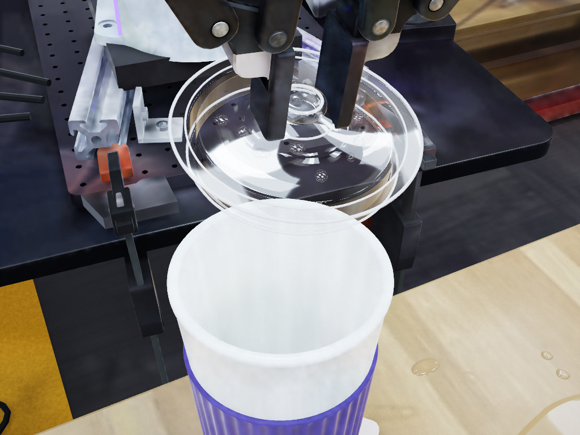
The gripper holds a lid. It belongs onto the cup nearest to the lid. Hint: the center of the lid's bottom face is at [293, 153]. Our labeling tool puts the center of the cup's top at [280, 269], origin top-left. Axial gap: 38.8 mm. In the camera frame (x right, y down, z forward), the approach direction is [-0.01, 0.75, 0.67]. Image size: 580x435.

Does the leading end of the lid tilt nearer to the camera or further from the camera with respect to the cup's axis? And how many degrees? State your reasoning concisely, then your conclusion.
If it were straight, the lid would be seen about 54° from end-on
It's seen about 46° from end-on
Its tail end leans 54 - 46 = 8° nearer to the camera, so its leading end points further from the camera
Answer: 8 deg further
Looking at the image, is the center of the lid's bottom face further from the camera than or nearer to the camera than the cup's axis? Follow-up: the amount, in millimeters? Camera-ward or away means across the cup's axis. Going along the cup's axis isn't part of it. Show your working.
Leading end at [293, 153], cup at [280, 269]
Gap along the axis ≈ 38.8 mm
Pushed straight on, it lands at [292, 227]
Its miss has a component of 42.5 px further from the camera
Scale that way ≈ 1.7 px/mm
Offset = 42.5 / 1.7 = 25.0 mm
Answer: 25.0 mm further
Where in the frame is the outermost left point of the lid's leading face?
[186, 145]
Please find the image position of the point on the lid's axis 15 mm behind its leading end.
[297, 124]
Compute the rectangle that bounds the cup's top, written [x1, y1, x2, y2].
[166, 197, 394, 362]
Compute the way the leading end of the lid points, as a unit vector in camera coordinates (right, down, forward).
[-0.10, 0.65, 0.76]
